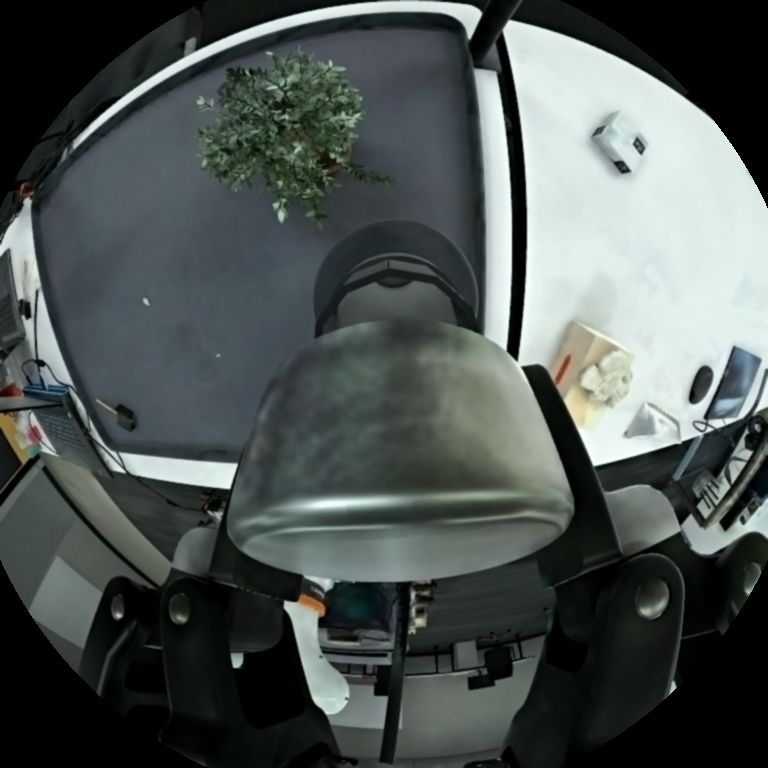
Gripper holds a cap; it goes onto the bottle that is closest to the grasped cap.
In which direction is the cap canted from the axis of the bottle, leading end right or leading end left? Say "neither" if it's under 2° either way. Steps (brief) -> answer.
Leading end at [397, 434]
20 mm back along its center line: [402, 541]
If it were straight, that would be at [398, 527]
The difference has a component of 3.3 px right
At about 7.07 px/mm, that's 3.3 / 7.07 = 0.5 mm
Its rear end leans asin(0.5 / 20) = 1° that way, so its leading end points left
=> neither
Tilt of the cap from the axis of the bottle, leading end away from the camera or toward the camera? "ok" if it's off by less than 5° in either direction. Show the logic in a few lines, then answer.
Leading end at [397, 434]
20 mm back along its center line: [402, 541]
If it were straight, that would be at [398, 527]
The difference has a component of 19.1 px away from the camera
At about 3.45 px/mm, that's 19.1 / 3.45 = 5.5 mm
Its rear end leans asin(5.5 / 20) = 16° that way, so its leading end points toward the camera
=> Toward
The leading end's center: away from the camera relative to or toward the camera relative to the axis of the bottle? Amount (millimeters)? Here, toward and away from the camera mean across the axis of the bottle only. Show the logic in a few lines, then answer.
Leading end at [397, 434], bottle at [397, 356]
Gap along the axis ≈ 25.2 mm
Pushed straight on, it lands at [395, 371]
Its miss has a component of 14.9 px away from the camera
Scale that way ≈ 3.54 px/mm
Offset = 14.9 / 3.54 = 4.2 mm
=> Away, 4.2 mm
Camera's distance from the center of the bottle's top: 7.3 cm
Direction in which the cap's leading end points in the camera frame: [-0.02, -0.71, 0.70]
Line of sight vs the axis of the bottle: 24°
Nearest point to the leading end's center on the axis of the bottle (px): [400, 415]
